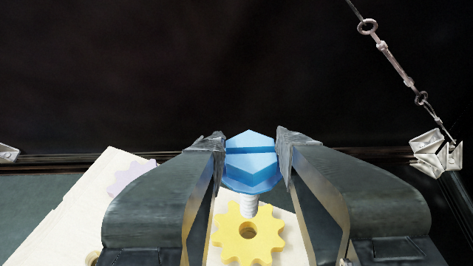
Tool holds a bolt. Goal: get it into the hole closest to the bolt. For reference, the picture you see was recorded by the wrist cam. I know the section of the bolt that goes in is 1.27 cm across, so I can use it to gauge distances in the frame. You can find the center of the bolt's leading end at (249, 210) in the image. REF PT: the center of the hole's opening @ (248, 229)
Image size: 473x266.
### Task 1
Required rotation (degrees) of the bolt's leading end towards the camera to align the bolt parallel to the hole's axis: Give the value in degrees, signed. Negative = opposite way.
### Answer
-1
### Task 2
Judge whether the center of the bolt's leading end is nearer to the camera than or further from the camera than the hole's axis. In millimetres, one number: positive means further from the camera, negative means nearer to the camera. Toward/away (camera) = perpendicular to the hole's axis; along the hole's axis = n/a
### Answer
-4.2
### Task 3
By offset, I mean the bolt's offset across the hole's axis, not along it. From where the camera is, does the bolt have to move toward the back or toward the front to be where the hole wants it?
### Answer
back
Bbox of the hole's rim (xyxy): [238, 221, 257, 239]
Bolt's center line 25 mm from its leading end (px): (249, 188)
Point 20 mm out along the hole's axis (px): (248, 217)
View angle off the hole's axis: 24°
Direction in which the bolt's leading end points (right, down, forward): [0.02, 0.67, 0.74]
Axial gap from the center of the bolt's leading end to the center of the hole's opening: 37.4 mm
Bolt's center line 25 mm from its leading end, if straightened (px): (250, 189)
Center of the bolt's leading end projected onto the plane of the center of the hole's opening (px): (247, 235)
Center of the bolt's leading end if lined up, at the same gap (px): (249, 204)
